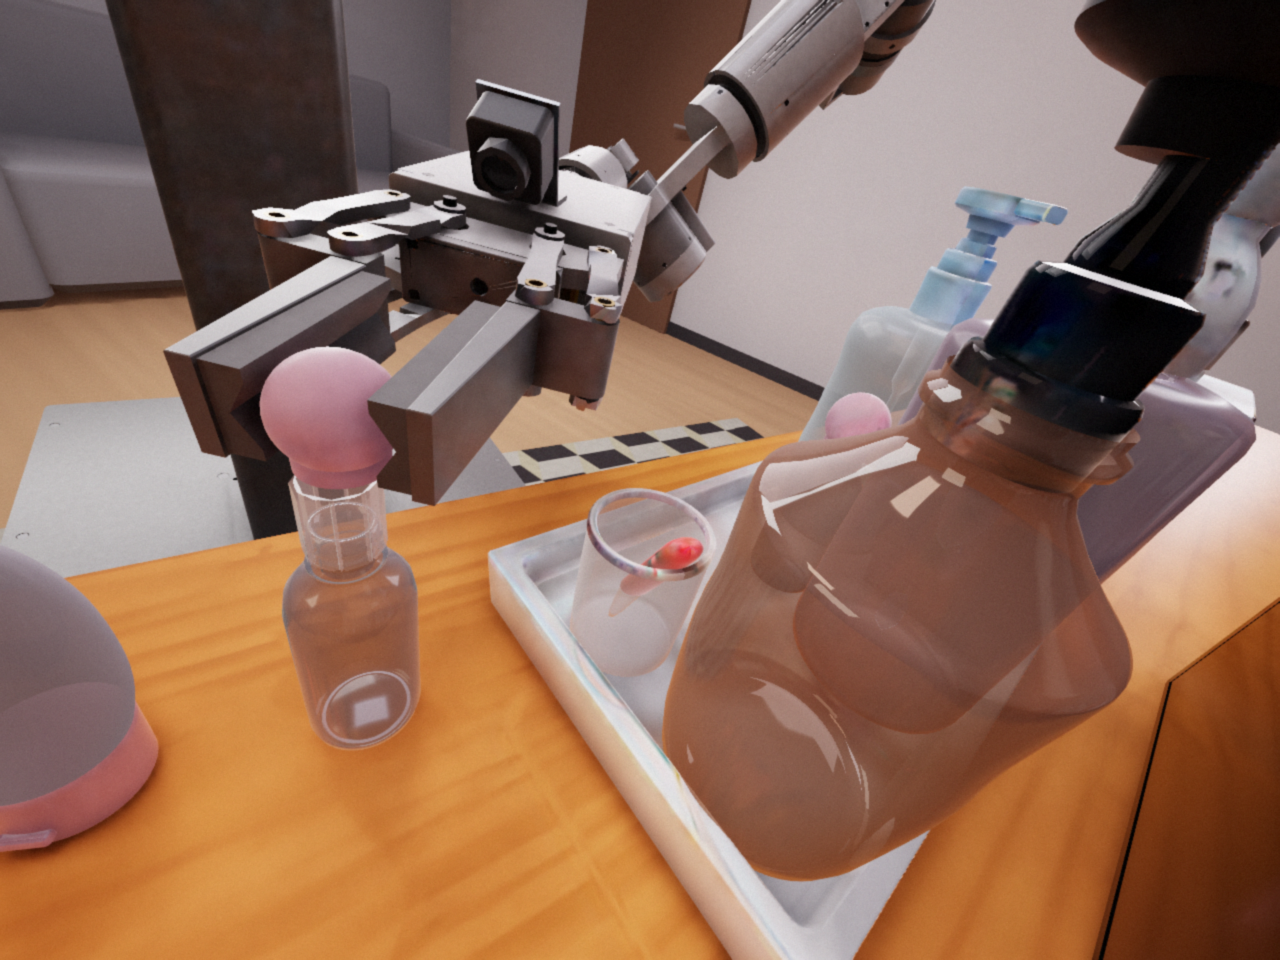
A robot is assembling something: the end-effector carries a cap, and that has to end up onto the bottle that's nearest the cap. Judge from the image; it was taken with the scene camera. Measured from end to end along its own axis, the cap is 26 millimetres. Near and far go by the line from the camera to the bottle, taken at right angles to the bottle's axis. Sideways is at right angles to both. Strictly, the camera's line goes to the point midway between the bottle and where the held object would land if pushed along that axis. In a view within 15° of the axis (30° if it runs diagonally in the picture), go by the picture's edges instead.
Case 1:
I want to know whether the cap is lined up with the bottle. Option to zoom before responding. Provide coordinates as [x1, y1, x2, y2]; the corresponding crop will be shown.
[220, 320, 520, 620]
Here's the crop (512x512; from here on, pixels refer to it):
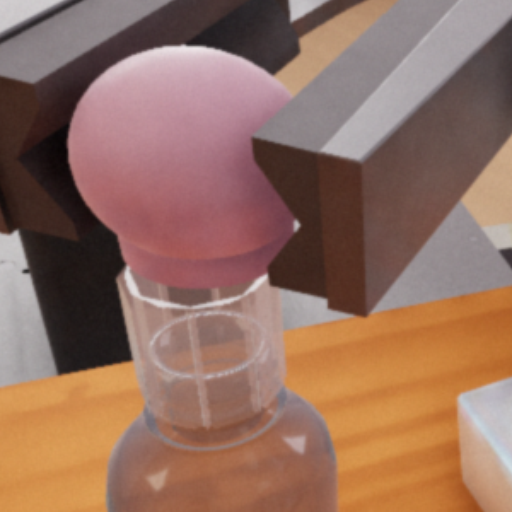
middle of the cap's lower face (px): [211, 243]
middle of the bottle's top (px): [199, 270]
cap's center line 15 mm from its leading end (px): [198, 140]
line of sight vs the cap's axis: 55°
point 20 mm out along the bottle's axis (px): [181, 136]
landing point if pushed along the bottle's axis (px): [216, 282]
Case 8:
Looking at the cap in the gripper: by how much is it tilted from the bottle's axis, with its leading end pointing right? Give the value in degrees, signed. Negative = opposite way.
0
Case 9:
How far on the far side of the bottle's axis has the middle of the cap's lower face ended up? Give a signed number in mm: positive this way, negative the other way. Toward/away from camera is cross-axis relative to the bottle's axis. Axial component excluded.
-3
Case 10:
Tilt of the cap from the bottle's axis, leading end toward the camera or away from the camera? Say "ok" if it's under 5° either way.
ok
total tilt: 1°
